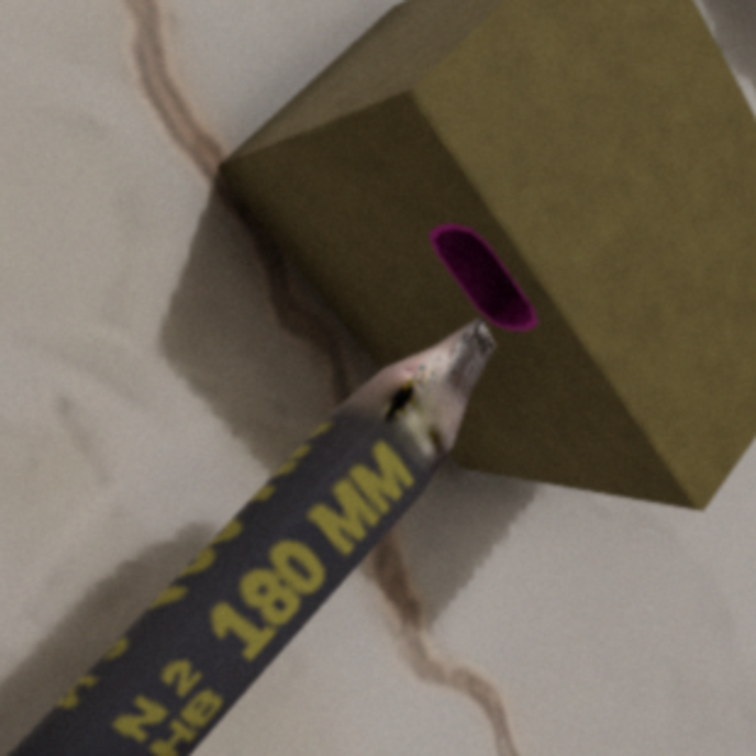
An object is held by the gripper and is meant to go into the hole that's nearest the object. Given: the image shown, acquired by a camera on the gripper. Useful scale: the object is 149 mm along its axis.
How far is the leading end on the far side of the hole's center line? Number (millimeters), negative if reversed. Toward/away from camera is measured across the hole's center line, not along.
-12.1

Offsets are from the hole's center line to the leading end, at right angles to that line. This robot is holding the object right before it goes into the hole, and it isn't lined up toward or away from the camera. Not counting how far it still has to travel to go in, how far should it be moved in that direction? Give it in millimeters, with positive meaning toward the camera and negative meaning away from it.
-12.1 mm

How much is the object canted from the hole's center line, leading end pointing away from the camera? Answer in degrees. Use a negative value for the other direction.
-1

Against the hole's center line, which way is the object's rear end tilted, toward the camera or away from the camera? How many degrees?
1° away

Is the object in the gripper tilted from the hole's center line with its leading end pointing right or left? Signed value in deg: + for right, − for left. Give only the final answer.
1
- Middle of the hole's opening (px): (483, 279)
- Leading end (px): (486, 332)
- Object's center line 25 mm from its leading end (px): (341, 490)
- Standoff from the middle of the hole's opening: 11.4 mm
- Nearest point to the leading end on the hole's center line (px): (429, 339)
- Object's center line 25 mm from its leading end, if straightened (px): (345, 492)
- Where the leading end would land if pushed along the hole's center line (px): (543, 267)
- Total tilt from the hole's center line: 2°
